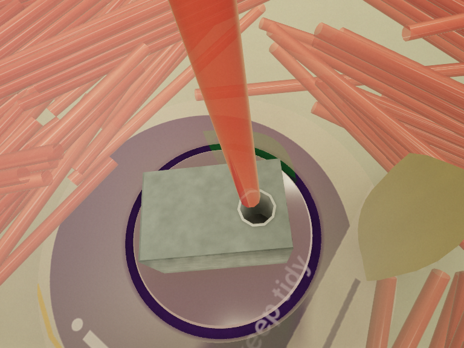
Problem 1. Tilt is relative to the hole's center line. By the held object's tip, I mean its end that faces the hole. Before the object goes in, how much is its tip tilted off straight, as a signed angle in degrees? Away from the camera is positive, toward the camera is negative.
+5°
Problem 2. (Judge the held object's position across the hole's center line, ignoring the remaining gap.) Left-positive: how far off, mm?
1.7 mm
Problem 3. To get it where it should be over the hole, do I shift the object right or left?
right
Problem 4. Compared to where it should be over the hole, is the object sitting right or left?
left
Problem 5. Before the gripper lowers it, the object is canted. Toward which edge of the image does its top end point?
Left
